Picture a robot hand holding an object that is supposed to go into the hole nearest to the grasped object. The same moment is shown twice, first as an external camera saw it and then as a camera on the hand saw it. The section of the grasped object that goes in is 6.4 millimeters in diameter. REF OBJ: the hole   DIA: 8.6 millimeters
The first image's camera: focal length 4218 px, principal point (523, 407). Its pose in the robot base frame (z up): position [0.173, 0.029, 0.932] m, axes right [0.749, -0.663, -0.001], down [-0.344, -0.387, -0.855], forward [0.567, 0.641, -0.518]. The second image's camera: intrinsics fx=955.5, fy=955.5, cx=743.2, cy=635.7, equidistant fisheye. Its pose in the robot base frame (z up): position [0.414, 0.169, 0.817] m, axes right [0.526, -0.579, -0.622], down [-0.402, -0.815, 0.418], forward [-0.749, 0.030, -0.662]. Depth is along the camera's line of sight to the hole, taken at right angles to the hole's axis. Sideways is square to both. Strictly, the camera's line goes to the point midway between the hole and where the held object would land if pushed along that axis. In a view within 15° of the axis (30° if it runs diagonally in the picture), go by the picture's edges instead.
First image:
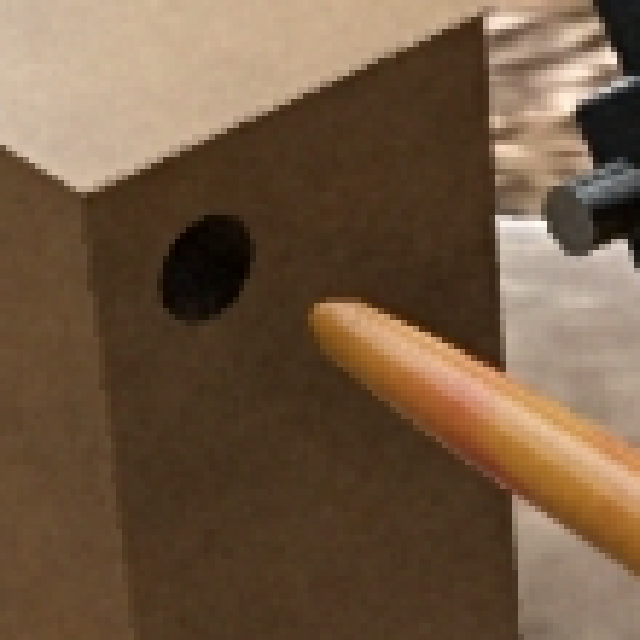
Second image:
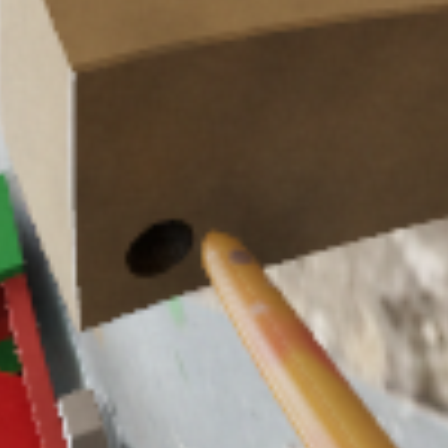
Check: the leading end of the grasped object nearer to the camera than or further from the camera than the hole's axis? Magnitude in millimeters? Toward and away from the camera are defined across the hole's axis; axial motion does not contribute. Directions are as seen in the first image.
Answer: further, 6.6 mm

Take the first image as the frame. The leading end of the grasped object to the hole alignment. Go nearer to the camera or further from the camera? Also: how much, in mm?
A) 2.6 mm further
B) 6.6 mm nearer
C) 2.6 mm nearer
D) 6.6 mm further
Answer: B

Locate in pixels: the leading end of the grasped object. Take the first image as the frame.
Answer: (319, 314)

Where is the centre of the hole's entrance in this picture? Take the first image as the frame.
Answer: (207, 268)

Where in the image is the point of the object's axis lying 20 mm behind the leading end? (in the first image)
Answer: (505, 430)

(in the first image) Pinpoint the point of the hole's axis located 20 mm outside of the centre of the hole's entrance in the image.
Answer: (384, 374)

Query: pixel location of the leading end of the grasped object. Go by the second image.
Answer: (211, 238)

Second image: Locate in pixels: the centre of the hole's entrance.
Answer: (160, 248)

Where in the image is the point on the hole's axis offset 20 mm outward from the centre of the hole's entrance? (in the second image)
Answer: (225, 376)

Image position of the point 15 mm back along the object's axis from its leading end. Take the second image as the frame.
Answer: (272, 331)

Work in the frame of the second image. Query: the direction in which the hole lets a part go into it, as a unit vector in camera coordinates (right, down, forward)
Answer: [-0.58, -0.81, 0.03]

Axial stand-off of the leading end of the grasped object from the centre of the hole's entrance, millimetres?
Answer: 5.7 mm

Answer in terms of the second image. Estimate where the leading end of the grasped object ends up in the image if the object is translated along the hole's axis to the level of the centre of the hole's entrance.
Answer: (194, 204)

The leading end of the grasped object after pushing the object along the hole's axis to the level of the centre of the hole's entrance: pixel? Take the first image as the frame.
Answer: (270, 285)

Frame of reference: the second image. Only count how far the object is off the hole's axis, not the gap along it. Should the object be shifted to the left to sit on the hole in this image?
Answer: Yes

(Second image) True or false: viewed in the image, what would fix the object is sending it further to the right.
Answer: False
